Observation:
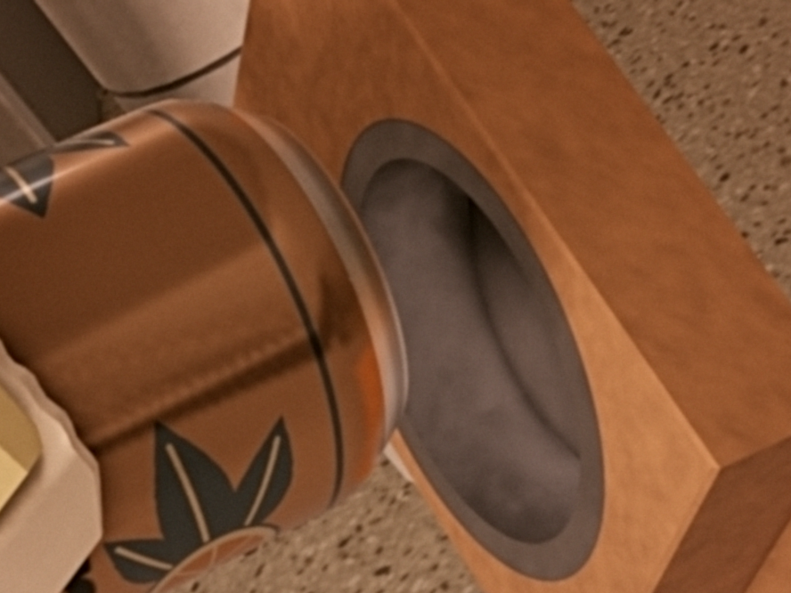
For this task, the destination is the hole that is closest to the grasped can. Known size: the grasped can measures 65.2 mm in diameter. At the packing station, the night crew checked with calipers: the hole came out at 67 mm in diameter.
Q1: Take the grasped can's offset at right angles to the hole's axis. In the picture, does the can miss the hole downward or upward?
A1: It misses upward in the picture.

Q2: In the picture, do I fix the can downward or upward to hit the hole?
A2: Fix it downward in the picture.

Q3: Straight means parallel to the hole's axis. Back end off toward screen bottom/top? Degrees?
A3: Toward screen bottom, 3.0°

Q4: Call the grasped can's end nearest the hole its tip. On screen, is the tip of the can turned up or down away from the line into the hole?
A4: up

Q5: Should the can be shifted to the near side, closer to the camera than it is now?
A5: No
